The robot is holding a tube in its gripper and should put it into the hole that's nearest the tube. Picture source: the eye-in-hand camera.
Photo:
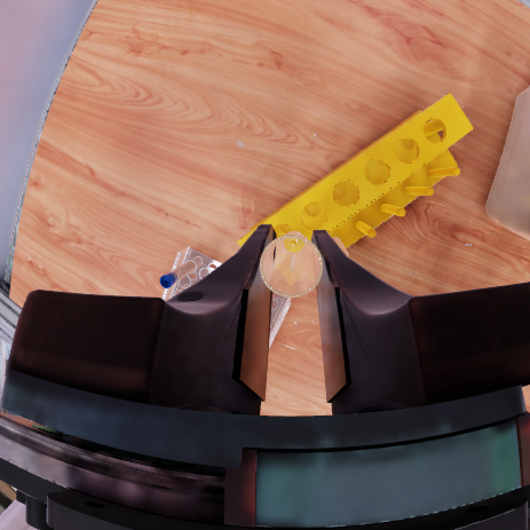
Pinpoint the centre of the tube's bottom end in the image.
(294, 241)
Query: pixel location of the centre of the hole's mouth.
(282, 237)
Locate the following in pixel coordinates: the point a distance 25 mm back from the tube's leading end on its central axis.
(294, 243)
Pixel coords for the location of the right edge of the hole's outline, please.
(296, 237)
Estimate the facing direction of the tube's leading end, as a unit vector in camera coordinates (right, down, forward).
[0.04, 0.06, 1.00]
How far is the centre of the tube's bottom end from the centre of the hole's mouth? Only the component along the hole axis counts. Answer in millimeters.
Can't tell exactly when looking along the axis: probably 0 to 22 mm. A look from the side would settle it.
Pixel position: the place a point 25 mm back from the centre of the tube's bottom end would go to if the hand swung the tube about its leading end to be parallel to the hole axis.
(293, 247)
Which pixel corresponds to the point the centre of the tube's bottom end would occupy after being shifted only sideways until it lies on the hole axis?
(282, 238)
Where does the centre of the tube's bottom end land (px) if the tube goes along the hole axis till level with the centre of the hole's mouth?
(294, 240)
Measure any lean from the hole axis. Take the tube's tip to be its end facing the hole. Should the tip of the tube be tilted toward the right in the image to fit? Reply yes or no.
yes
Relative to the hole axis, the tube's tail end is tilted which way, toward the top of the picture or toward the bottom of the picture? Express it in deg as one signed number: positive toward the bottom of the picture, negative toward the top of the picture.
-7
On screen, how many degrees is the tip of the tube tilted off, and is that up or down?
7°, down
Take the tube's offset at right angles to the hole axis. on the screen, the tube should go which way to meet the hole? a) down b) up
b
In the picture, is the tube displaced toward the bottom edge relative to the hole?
Yes
